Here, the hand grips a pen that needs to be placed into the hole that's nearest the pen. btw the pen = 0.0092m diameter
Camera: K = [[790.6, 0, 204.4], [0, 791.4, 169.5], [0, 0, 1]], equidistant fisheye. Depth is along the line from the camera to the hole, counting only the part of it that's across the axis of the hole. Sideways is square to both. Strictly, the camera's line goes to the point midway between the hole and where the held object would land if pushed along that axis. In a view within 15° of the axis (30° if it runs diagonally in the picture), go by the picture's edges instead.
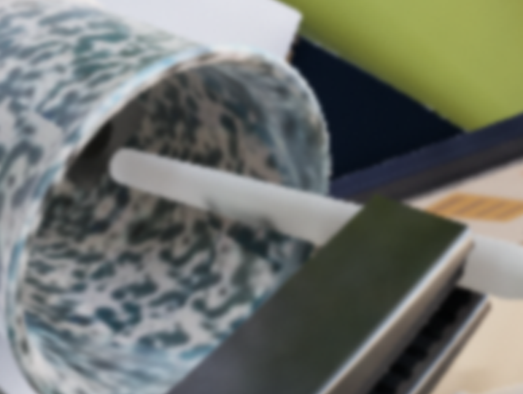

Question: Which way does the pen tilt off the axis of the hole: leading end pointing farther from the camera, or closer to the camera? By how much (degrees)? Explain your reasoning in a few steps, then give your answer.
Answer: If it were straight, the pen would be seen about 43° from end-on
It's seen about 35° from end-on
Its rear end leans 43 - 35 = 8° closer to the camera, so its leading end points farther from the camera
Final answer: 8 degrees farther
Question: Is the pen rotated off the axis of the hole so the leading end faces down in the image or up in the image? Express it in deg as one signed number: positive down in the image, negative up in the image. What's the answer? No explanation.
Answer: 9
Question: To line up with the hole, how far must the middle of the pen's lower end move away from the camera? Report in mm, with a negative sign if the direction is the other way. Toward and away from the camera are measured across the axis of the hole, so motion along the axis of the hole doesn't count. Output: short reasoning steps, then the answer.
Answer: Leading end at [120, 164], hole at [90, 135]
Gap along the axis ≈ 7.0 mm
Pushed straight in, it lands at [104, 155]
Its miss has a component of 22.3 px farther from the camera
Scale that way ≈ 2.85 px/mm
Offset = 22.3 / 2.85 = 7.8 mm
Final answer: -7.8
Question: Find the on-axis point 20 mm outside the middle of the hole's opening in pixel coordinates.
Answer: [136, 162]
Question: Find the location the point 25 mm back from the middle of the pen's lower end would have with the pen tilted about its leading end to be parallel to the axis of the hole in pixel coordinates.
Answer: [181, 202]
